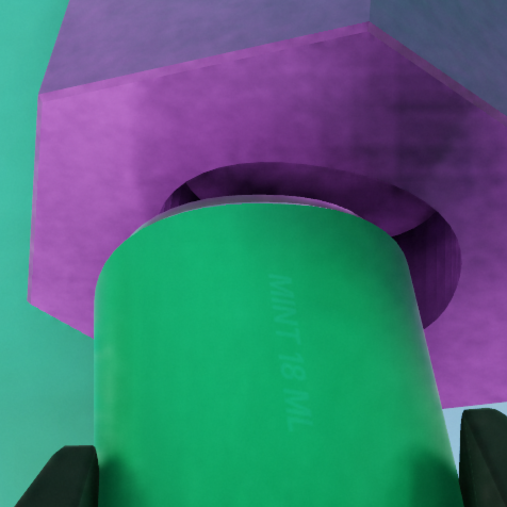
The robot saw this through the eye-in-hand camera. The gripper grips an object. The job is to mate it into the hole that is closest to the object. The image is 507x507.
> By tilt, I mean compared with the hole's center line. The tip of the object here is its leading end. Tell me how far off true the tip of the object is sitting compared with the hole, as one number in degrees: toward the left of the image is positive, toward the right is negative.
11°
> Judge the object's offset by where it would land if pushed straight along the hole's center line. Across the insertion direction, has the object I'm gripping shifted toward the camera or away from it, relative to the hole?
It has shifted toward the camera.
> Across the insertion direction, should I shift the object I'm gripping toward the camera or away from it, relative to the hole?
I should shift it away from the camera.
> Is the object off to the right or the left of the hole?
It's off to the left.
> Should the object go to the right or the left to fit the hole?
It should go to the right.
